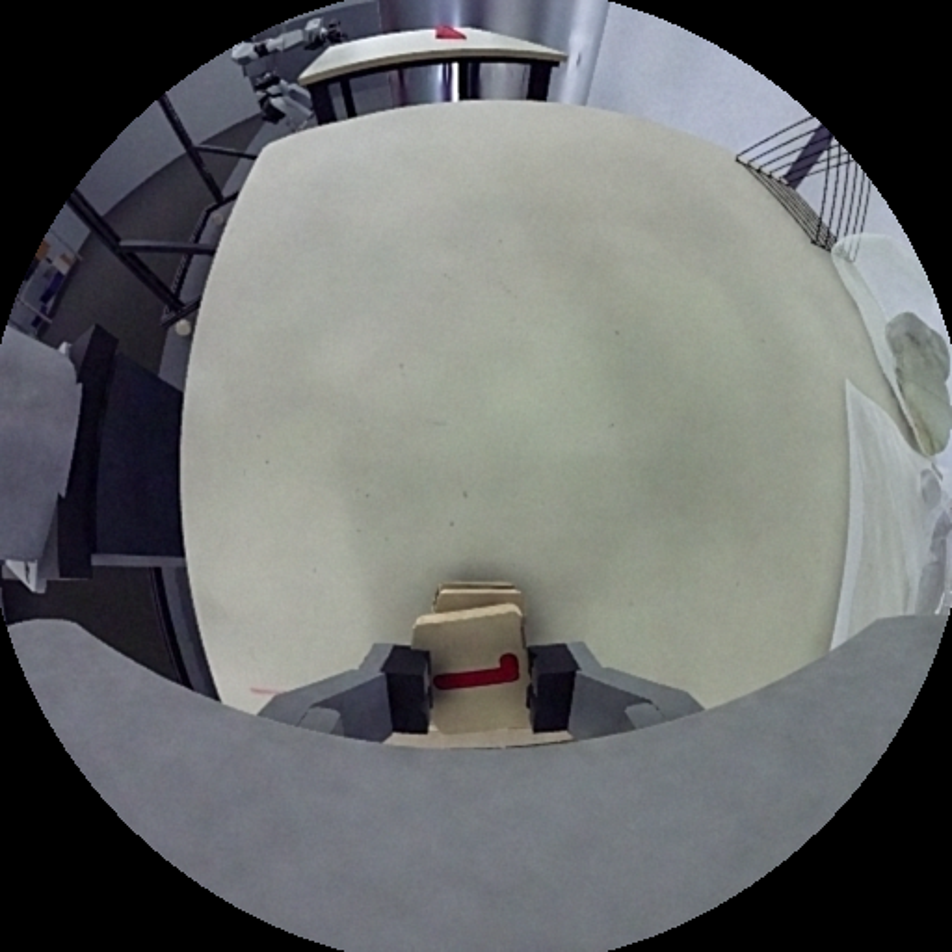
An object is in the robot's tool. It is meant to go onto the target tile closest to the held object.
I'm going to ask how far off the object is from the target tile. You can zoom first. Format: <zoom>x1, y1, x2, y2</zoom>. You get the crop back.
<zoom>370, 530, 630, 790</zoom>
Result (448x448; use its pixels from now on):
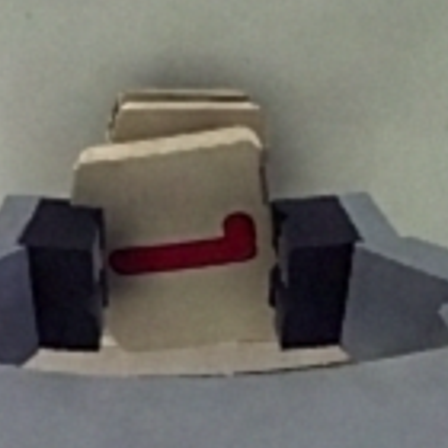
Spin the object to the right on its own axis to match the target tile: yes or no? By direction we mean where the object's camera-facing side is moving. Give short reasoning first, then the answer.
Across its leading end, its midline runs from [88, 250] to [269, 226]
Matched to the target tile, that would run from [86, 238] to [270, 238]
So it's rolled about 9° to the left
=> Yes
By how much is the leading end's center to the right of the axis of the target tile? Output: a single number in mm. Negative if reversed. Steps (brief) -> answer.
Leading end at [178, 241], target tile at [186, 204]
Gap along the axis ≈ 13.9 mm
Pushed straight on, it lands at [177, 213]
Its miss has a component of 9.5 px to the left
Scale that way ≈ 5.73 px/mm
Offset = 9.5 / 5.73 = 1.7 mm
=> -1.7
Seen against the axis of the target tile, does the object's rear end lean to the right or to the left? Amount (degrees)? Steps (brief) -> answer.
Leading end at [178, 241]
10 mm back along its center line: [178, 276]
If it were straight, that would be at [179, 265]
The difference has a component of 1.2 px to the left
At about 7.33 px/mm, that's 1.2 / 7.33 = 0.2 mm
Its rear end leans asin(0.2 / 10) = 1° that way, so its leading end points to the right
=> 1 degree left
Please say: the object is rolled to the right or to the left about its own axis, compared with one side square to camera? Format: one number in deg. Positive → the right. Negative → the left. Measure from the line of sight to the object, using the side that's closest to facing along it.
-9
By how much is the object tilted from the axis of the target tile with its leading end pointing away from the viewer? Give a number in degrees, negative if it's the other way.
-10
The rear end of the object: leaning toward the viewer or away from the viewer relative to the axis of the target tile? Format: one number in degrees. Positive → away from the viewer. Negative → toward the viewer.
10
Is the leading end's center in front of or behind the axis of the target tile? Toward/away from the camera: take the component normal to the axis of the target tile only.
Behind
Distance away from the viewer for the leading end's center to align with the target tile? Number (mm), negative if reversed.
-1.6
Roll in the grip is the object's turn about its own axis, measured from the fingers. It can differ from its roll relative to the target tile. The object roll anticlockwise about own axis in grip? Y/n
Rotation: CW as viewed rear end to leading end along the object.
Yes
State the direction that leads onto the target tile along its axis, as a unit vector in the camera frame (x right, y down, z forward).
[-0.02, 0.20, 0.98]
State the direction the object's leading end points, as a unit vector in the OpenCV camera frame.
[-0.01, 0.03, 1.00]
